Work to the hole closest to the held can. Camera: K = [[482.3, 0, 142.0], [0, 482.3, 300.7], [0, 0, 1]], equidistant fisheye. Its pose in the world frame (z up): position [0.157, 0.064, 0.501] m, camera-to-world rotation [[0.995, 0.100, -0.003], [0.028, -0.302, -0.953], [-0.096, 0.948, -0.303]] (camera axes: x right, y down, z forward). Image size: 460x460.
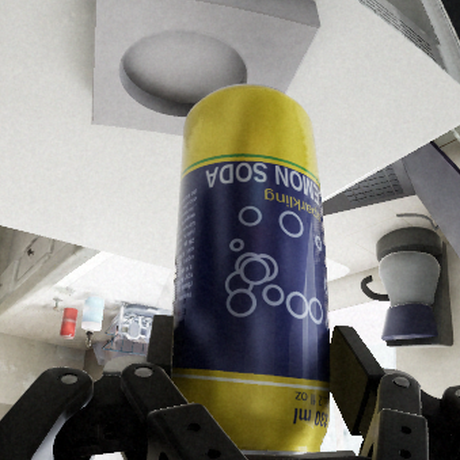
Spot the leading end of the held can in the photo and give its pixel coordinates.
(247, 121)

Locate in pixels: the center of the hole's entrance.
(182, 77)

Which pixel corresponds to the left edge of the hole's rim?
(119, 77)

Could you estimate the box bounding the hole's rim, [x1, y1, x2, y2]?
[119, 28, 247, 117]

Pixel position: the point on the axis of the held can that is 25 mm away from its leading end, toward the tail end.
(249, 164)

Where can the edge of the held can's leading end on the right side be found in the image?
(303, 124)

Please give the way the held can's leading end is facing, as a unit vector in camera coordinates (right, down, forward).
[0.09, -0.94, 0.33]

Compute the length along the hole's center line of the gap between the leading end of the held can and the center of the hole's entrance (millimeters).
27.1

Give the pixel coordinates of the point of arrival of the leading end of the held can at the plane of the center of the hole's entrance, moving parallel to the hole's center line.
(246, 79)

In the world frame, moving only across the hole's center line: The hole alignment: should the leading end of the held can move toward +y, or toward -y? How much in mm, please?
4.1 mm -y

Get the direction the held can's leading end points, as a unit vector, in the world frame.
[-0.01, -0.02, -1.00]

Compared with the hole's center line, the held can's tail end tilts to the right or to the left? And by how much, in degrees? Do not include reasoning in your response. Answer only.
1° right

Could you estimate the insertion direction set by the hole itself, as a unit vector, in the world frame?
[0.00, 0.00, -1.00]

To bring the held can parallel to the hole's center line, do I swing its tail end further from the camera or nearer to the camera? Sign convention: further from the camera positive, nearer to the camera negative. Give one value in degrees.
1

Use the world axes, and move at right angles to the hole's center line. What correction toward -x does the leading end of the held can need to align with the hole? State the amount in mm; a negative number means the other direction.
30.9

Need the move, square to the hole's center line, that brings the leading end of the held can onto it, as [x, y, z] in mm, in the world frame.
[-30.9, -4.1, 0.0]

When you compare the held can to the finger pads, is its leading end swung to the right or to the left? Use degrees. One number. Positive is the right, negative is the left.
0
